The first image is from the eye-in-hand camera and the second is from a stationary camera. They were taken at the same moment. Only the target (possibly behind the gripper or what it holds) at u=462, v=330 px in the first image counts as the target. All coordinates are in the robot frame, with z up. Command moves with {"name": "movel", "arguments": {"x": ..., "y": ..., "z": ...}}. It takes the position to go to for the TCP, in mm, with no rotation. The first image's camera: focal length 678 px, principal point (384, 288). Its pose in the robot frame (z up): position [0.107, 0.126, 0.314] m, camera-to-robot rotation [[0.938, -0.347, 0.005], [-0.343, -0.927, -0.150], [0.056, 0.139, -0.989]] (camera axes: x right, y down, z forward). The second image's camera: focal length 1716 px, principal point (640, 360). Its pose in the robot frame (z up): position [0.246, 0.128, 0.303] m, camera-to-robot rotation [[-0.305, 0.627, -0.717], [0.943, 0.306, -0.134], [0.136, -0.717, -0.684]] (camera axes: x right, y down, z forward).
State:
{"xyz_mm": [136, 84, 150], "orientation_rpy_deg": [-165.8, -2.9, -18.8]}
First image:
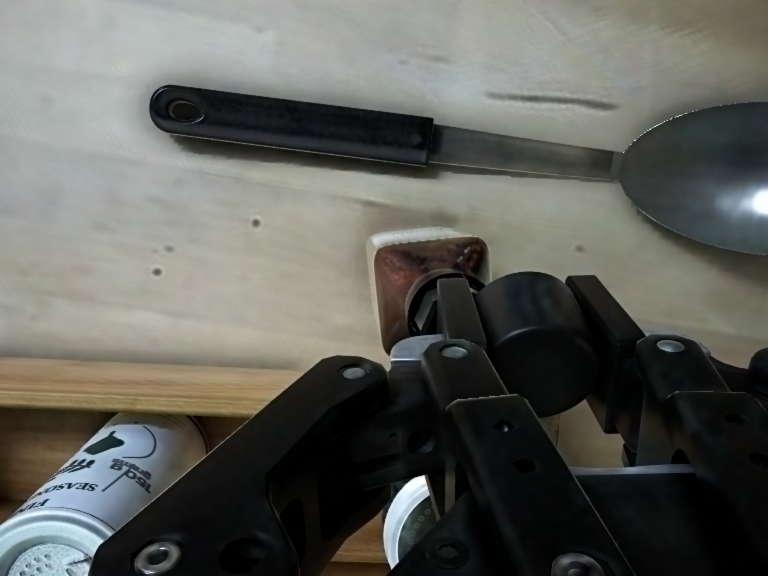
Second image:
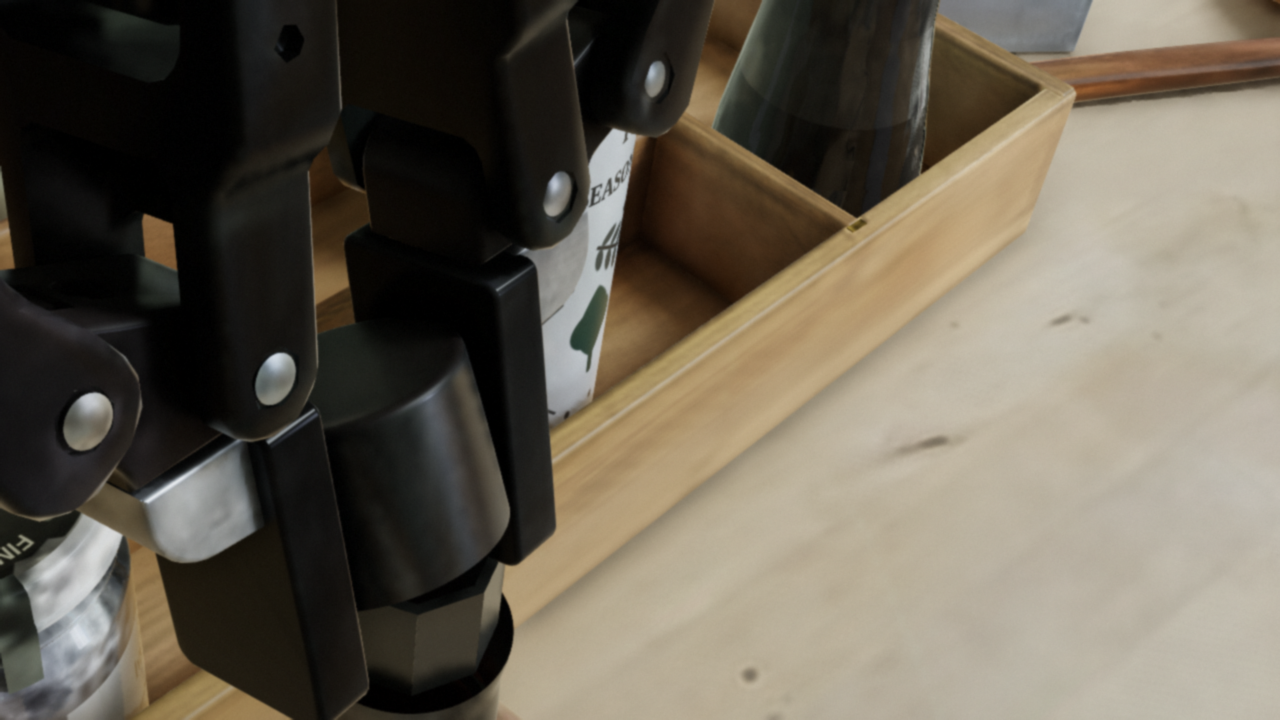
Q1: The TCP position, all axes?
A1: [136, 84, 150]
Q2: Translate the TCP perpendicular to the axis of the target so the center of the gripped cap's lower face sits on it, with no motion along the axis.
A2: {"name": "movel", "arguments": {"x": 123, "y": 82, "z": 150}}
